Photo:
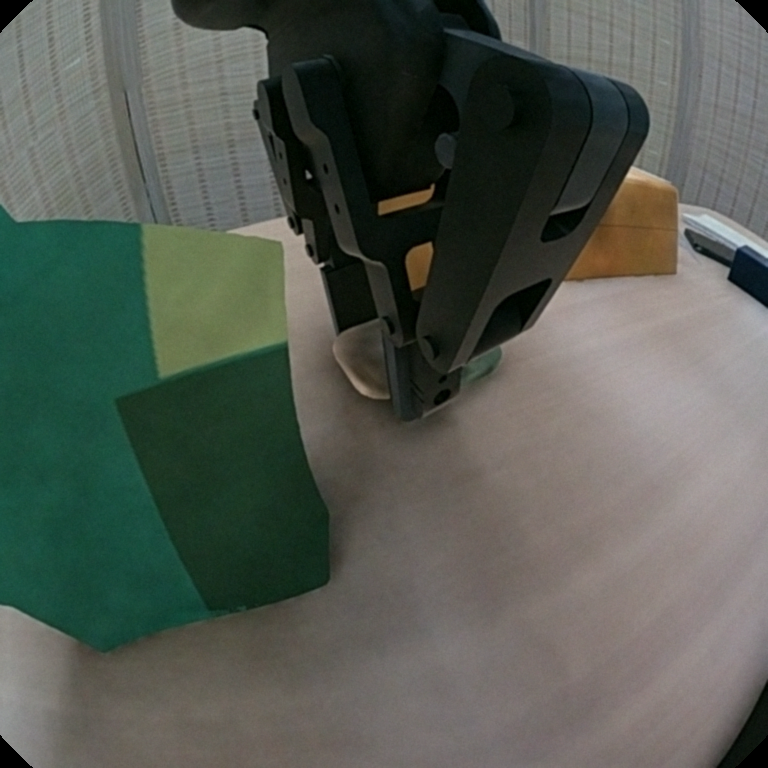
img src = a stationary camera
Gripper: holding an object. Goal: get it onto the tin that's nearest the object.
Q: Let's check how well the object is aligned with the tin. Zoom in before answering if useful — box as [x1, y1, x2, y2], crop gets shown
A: [210, 230, 600, 620]
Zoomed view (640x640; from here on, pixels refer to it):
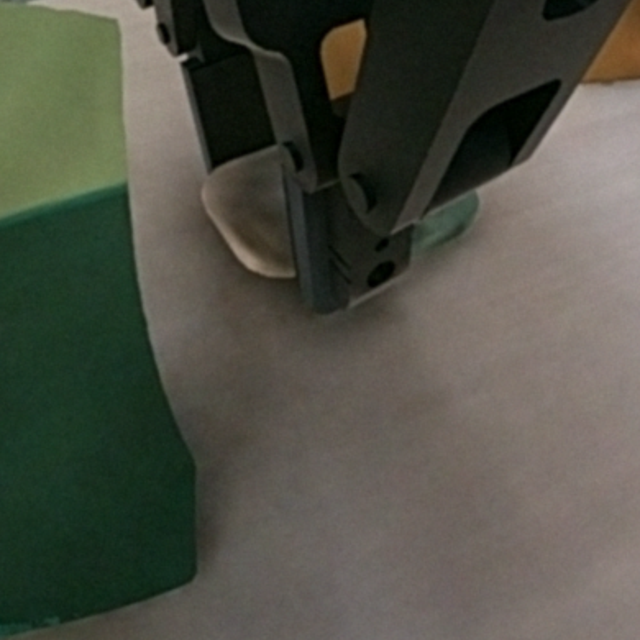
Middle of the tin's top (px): [368, 195]
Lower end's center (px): [324, 194]
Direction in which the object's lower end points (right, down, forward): [0.04, 0.70, 0.71]
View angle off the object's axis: 50°
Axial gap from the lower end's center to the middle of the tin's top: 5 mm
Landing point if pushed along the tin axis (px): [324, 212]

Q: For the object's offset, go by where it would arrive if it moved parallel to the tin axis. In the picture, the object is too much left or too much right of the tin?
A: Too much left

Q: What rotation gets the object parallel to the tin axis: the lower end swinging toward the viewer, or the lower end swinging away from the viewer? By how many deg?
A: Toward, 1°

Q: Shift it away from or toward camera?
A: Away
